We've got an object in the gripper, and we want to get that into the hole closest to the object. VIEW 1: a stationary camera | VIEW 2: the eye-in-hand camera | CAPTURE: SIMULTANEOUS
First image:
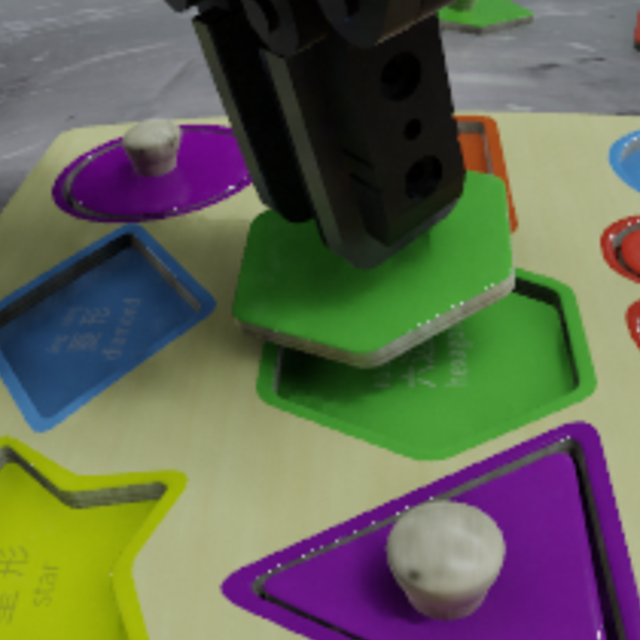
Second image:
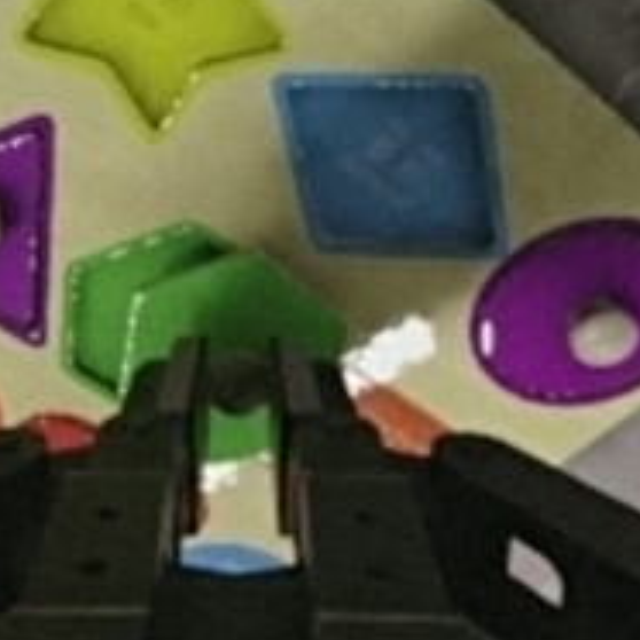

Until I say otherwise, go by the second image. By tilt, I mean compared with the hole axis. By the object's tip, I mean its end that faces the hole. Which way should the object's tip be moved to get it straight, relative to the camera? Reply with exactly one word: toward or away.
toward

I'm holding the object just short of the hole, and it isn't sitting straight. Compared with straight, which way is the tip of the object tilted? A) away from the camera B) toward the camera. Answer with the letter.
A

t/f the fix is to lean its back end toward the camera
false

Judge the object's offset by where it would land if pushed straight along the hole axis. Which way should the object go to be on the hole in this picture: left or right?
left

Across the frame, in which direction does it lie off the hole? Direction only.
right

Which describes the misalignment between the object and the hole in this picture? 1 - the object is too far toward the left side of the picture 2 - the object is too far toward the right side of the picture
2

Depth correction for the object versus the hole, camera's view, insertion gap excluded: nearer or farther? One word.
farther
